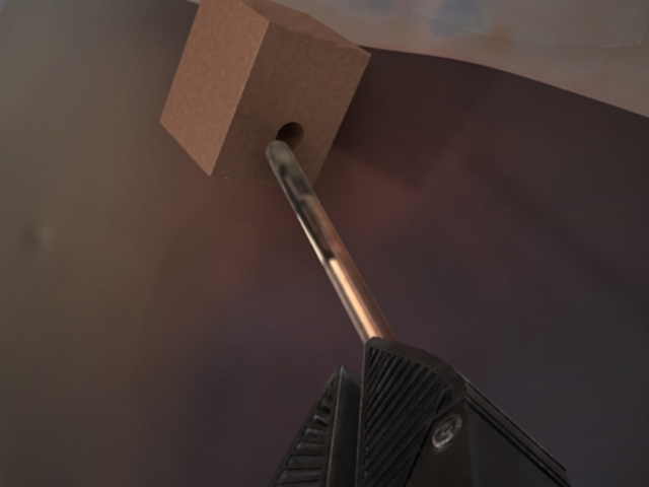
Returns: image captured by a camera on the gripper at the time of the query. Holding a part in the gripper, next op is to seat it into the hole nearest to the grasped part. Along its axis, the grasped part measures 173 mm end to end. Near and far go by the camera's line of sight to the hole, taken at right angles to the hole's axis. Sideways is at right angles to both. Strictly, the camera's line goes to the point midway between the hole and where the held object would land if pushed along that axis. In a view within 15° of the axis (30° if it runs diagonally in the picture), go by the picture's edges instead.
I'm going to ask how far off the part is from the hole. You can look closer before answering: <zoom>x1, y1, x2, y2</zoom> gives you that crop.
<zoom>180, 60, 340, 220</zoom>
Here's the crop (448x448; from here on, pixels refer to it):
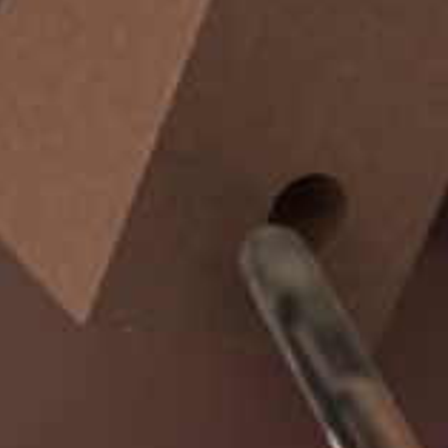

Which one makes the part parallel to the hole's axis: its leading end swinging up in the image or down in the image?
down

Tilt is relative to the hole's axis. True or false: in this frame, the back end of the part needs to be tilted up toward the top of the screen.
True

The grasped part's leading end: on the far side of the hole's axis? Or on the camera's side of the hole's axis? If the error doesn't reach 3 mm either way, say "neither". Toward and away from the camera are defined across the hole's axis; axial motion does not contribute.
camera's side

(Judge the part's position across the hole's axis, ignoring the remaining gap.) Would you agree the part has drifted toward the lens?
Yes

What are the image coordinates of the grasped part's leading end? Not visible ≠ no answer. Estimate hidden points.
(265, 243)

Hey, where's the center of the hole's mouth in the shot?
(307, 215)

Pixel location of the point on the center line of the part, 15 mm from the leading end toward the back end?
(311, 327)

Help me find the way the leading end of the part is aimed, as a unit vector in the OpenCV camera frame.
[-0.37, -0.69, 0.62]

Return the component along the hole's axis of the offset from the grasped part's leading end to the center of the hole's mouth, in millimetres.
9.3

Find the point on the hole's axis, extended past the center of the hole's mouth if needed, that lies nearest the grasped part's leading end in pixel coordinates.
(347, 250)

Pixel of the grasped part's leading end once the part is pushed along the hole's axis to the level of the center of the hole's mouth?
(225, 207)
